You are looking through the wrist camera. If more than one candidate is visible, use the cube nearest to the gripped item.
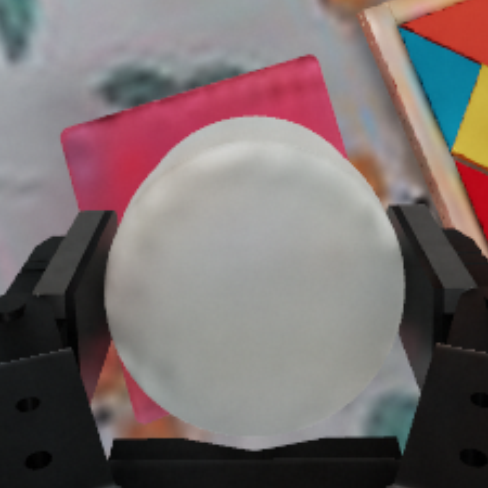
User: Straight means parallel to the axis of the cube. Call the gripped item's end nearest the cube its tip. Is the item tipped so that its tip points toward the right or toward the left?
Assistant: Its tip points toward the right.

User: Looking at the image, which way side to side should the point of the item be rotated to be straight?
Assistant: Left

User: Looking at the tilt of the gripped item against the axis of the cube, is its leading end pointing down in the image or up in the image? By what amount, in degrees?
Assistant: 20° up

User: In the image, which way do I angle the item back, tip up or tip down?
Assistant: Tip down

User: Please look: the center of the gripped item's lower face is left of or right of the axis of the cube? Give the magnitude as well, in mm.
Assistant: 0.4 mm right

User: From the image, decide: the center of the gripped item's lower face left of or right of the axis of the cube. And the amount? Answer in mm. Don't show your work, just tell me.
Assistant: 0.4 mm right
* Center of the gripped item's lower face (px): [251, 232]
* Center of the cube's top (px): [232, 228]
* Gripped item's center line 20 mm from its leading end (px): [251, 273]
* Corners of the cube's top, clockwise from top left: [55, 125], [316, 51], [407, 328], [137, 427]
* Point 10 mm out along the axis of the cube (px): [239, 229]
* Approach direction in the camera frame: [-0.14, 0.19, 0.97]
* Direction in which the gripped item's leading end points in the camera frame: [0.04, -0.16, 0.99]
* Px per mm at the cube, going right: 4.0
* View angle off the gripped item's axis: 22°

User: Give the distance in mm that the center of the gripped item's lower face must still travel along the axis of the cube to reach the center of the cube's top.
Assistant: Can't tell exactly when looking along the axis: about 16 to 37 mm. A side view would settle it.
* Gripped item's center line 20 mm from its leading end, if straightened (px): [270, 236]
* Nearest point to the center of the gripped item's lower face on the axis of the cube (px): [249, 231]
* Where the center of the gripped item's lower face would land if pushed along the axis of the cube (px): [234, 228]
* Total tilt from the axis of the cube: 23°
